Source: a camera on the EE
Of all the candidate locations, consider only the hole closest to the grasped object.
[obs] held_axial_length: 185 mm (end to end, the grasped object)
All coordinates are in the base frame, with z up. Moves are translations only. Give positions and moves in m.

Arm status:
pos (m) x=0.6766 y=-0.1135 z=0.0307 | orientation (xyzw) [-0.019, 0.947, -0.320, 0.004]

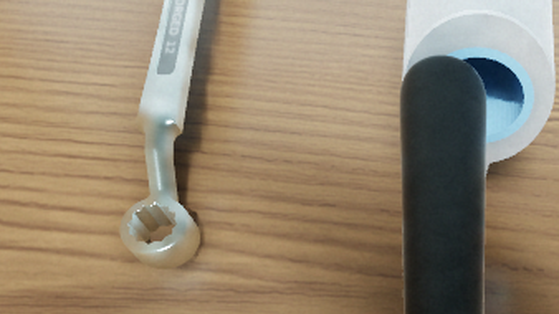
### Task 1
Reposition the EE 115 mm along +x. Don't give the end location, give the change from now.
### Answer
x=0.1150 y=0.0000 z=0.0000
